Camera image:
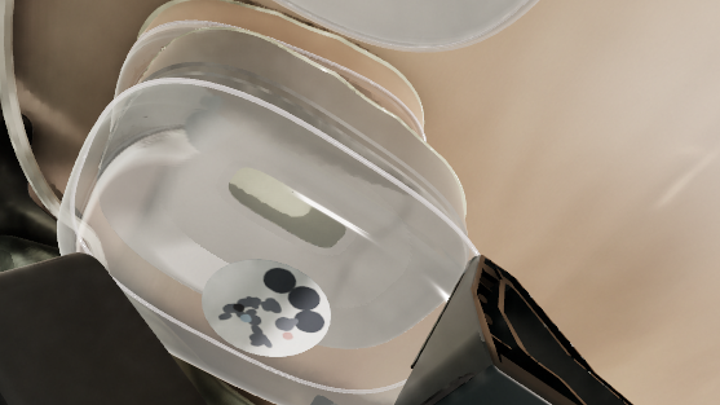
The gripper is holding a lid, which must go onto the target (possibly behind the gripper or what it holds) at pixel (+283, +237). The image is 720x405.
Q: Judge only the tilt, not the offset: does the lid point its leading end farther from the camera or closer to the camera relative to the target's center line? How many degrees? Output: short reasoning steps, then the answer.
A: If it were straight, the lid would be seen about 41° from end-on
It's seen about 39° from end-on
Its tail end leans 41 - 39 = 2° closer to the camera, so its leading end points farther from the camera
Answer: farther, 2°

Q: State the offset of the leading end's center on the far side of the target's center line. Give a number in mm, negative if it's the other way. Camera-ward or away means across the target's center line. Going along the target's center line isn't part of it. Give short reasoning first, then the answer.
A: Leading end at (277, 264), target at (283, 237)
Gap along the axis ≈ 17.0 mm
Pushed straight on, it lands at (283, 233)
Its miss has a component of 3.9 px closer to the camera
Scale that way ≈ 2.21 px/mm
Offset = 3.9 / 2.21 = 1.8 mm
Answer: -1.8

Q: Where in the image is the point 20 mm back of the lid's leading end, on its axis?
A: (266, 306)

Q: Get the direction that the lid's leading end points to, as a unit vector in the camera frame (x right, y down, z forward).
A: [0.14, -0.55, 0.83]

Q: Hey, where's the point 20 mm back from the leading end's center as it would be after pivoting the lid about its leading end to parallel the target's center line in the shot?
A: (269, 308)

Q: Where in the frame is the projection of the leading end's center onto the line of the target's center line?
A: (277, 268)
